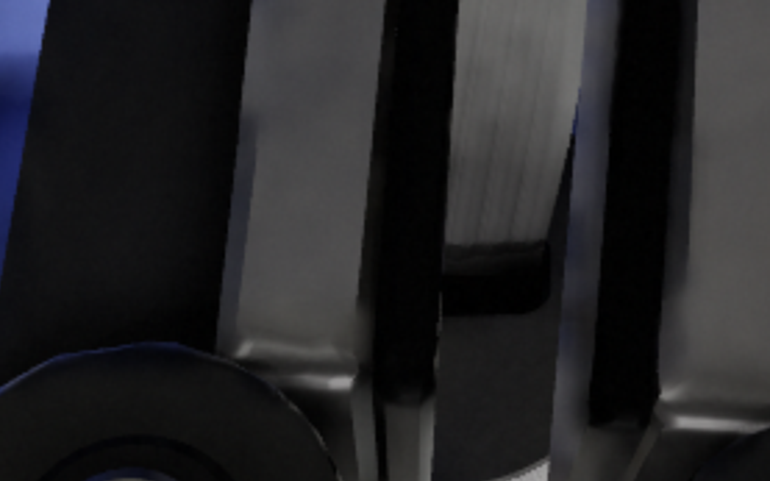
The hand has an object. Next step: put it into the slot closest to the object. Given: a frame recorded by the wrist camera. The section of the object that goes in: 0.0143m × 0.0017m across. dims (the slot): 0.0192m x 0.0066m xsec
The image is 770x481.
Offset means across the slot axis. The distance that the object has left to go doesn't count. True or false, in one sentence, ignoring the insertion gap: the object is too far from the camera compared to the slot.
True, it is too far from the camera.

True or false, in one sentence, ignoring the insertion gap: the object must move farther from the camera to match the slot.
False, it must not move farther from the camera.

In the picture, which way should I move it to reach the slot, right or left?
left

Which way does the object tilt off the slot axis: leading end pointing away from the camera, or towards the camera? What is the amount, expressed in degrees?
1 deg towards

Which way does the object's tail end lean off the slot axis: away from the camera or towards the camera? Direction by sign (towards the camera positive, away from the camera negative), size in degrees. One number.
-1

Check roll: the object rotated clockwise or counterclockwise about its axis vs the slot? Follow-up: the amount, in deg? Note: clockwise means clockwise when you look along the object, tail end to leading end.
7 deg counterclockwise

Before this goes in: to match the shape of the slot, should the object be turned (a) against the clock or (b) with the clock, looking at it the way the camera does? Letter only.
b
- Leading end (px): [459, 254]
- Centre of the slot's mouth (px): [436, 277]
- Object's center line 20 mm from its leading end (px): [472, 169]
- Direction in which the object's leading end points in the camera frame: [-0.06, 0.44, 0.90]
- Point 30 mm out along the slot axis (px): [442, 153]
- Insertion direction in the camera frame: [-0.04, 0.42, 0.91]
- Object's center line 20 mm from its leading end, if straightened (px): [465, 173]
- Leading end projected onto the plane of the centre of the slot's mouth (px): [458, 258]
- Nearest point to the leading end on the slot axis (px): [436, 273]
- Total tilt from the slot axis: 2 deg
